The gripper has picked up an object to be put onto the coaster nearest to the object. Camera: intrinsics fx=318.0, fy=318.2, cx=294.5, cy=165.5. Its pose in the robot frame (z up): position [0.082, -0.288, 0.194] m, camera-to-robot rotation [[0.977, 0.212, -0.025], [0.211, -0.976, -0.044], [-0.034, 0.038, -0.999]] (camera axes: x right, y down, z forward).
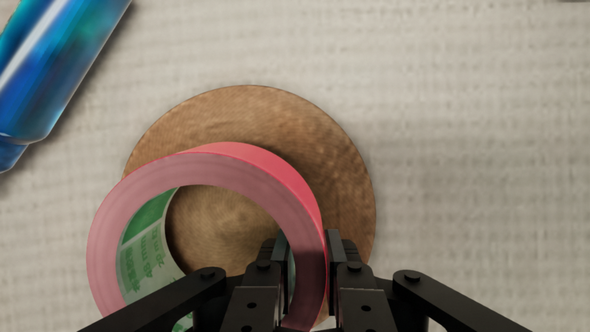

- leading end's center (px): (231, 232)
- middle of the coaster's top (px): (244, 217)
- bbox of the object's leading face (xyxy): [142, 141, 322, 315]
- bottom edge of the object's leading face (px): (234, 315)
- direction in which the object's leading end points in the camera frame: [0.05, -0.16, 0.99]
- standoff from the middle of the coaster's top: 14 mm
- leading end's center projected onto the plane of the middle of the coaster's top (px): (236, 226)
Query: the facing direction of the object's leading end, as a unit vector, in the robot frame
[-0.02, 0.13, -0.99]
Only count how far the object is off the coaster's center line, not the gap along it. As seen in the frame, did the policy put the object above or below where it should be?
Below
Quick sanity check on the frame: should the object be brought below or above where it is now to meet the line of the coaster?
Above
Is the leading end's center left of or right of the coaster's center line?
left
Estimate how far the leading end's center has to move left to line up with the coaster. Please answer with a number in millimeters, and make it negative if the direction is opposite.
-5
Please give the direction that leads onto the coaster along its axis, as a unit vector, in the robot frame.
[0.00, 0.00, -1.00]
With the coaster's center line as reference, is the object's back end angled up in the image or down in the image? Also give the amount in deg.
down, 7°
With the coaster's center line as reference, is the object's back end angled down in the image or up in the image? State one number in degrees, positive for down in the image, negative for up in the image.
7
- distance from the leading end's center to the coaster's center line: 7 mm
